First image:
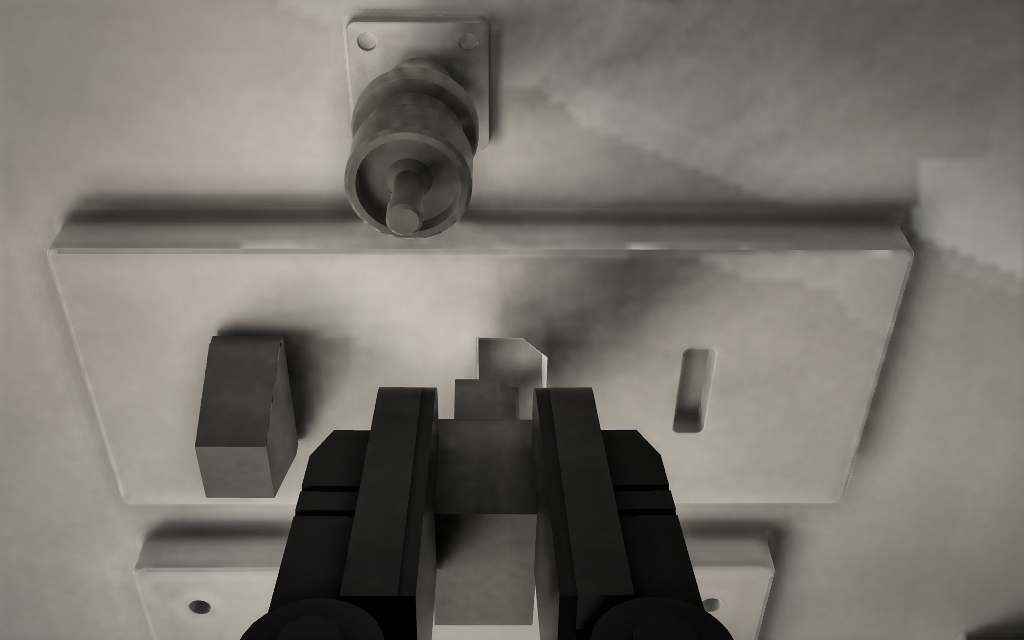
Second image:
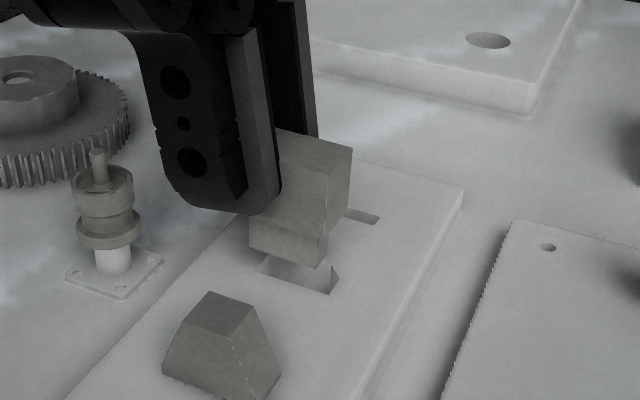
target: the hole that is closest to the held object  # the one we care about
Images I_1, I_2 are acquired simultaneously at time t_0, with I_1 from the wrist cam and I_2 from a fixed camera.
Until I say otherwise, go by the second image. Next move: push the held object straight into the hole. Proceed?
Not yet. Shift the held object 2.6 mm right and 3.1 mm away from the camera. Then push it straight in.
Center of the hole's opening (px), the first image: (511,387)
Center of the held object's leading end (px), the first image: (484,423)
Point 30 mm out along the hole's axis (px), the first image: (514,546)
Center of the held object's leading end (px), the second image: (290,248)
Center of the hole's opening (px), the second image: (300,270)
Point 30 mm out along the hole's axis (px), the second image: (304,159)
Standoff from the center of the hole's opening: 8.8 mm
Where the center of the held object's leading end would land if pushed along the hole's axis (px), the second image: (289,278)
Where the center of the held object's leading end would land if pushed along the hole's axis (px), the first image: (484,382)
